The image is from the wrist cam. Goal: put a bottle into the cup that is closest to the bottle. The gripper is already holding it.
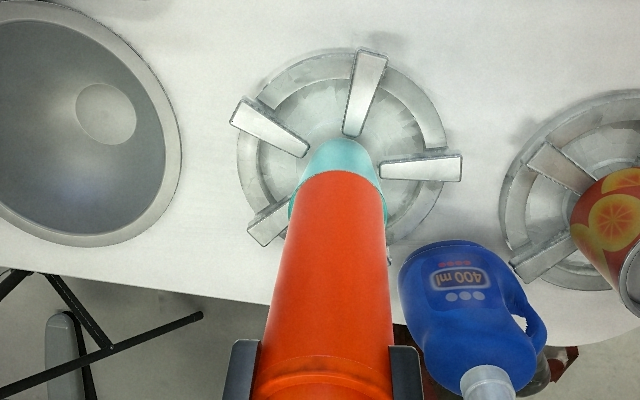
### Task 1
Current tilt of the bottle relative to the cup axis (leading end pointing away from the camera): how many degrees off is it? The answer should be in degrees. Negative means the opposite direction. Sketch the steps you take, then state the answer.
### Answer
If it were straight, the bottle would be seen about 26° from end-on
It's seen about 35° from end-on
Its back end leans 35 - 26 = 9° away from the camera, so its leading end points toward the camera
=> -9
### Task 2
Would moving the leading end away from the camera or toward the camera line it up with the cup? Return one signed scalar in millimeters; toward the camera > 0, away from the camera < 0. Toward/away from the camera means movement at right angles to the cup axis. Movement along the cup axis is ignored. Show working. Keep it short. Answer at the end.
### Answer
Leading end at [338, 207], cup at [337, 216]
Gap along the axis ≈ 33.3 mm
Pushed straight in, it lands at [340, 176]
Its miss has a component of 40.4 px toward the camera
Scale that way ≈ 1.94 px/mm
Offset = 40.4 / 1.94 = 20.8 mm
=> -20.8
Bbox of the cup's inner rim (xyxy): [290, 172, 384, 256]
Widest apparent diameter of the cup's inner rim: 95 px
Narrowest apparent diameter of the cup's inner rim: 84 px
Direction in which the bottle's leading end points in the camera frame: [0.08, -0.56, 0.83]
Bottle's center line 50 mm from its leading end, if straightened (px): [333, 283]
